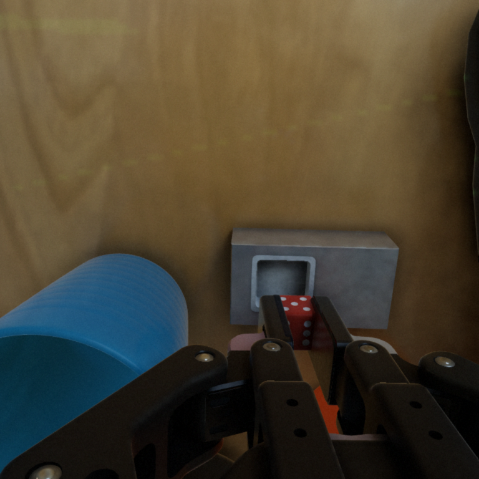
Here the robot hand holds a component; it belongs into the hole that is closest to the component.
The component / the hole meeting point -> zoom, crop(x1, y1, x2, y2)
crop(230, 240, 350, 360)
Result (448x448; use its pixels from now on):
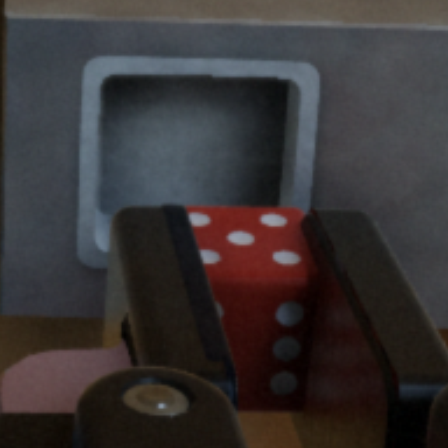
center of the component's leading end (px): (225, 268)
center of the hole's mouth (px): (196, 167)
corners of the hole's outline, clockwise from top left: (100, 72), (302, 78), (288, 258), (93, 252)
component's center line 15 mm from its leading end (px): (246, 346)
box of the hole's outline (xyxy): [93, 72, 302, 258]
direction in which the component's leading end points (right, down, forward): [-0.03, -0.34, 0.94]
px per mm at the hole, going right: 9.3
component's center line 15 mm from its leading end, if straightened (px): (238, 344)
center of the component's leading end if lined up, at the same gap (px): (202, 209)
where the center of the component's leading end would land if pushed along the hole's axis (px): (217, 223)

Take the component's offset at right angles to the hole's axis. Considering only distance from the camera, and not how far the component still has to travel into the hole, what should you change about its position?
Move it closer to the camera

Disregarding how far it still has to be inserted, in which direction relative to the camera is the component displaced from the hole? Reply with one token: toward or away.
away

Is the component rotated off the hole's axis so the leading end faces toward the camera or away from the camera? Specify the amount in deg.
toward, 1.4°

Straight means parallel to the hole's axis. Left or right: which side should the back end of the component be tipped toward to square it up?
Left

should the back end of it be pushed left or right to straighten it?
left

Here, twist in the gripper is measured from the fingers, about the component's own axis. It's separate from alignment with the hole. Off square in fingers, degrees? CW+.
-1.8°

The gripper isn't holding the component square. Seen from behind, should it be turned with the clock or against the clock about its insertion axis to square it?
It should be turned with the clock.
